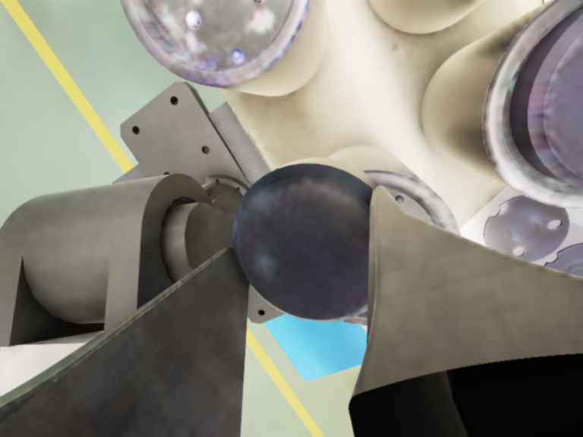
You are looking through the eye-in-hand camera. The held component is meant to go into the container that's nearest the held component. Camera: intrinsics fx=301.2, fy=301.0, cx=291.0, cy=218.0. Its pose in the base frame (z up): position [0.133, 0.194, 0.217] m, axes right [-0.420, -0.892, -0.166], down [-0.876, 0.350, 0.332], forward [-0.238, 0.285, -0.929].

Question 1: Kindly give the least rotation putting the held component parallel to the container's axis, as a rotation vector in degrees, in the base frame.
[5, -4, 0]
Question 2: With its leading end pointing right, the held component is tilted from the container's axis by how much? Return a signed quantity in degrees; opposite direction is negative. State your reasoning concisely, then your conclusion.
Leading end at (317, 234)
10 mm back along its center line: (312, 244)
If it were straight, that would be at (315, 245)
The difference has a component of 3.1 px left
At about 2.82 px/mm, that's 3.1 / 2.82 = 1.1 mm
Its rear end leans asin(1.1 / 10) = 6° that way, so its leading end points right
Answer: 6
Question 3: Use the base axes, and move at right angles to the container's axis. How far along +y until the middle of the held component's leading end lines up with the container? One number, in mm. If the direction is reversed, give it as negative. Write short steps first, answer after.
Move right ≈ 20.1 mm, along [-0.38, -0.93, 0.00]
Move to the far side ≈ 13.8 mm, along [-0.93, 0.38, 0.00]
y: 20.1 × -0.93 + 13.8 × 0.38 = -13.4 mm
Answer: -13.4
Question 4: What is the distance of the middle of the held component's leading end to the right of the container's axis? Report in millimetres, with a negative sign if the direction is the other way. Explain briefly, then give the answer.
Leading end at (317, 234), container at (368, 256)
Gap along the axis ≈ 9.9 mm
Pushed straight in, it lands at (319, 225)
Its miss has a component of 49.0 px left
Scale that way ≈ 2.44 px/mm
Offset = 49.0 / 2.44 = 20.1 mm
Answer: -20.1
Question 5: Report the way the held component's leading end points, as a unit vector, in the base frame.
[-0.06, -0.09, -0.99]
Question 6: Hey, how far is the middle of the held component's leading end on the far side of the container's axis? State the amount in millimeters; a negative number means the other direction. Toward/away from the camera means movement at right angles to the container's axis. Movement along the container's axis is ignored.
-13.8
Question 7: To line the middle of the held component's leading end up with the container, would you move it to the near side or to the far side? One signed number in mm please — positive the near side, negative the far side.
-13.8
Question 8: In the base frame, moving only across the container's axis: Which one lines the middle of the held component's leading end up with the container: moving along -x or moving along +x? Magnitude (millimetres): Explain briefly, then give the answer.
Move right ≈ 20.1 mm, along [-0.38, -0.93, 0.00]
Move to the far side ≈ 13.8 mm, along [-0.93, 0.38, 0.00]
x: 20.1 × -0.38 + 13.8 × -0.93 = -20.5 mm
Answer: 20.5 mm -x
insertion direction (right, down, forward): [0.17, -0.33, 0.93]
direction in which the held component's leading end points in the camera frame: [0.27, -0.31, 0.91]
